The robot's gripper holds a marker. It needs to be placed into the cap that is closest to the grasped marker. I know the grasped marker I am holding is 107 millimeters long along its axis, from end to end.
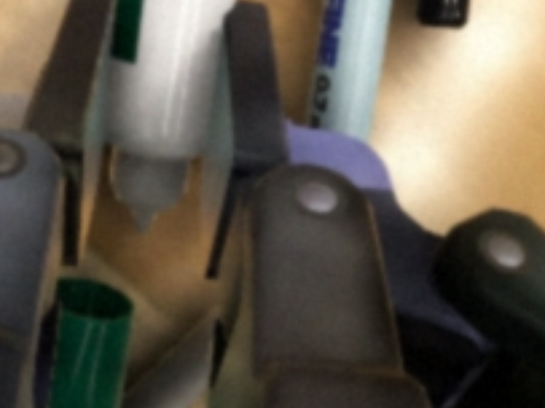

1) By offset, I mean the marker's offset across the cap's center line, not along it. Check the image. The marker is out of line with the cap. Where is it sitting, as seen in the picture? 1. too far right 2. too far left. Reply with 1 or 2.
1
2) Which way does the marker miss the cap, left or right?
right
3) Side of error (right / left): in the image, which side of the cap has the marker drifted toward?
Right
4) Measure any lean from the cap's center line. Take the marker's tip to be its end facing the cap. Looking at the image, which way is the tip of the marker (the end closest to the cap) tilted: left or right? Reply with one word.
right
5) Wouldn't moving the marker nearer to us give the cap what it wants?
Yes
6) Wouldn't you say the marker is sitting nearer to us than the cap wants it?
No
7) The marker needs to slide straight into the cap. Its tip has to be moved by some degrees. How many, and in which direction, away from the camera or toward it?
7.6 degrees, toward the camera.
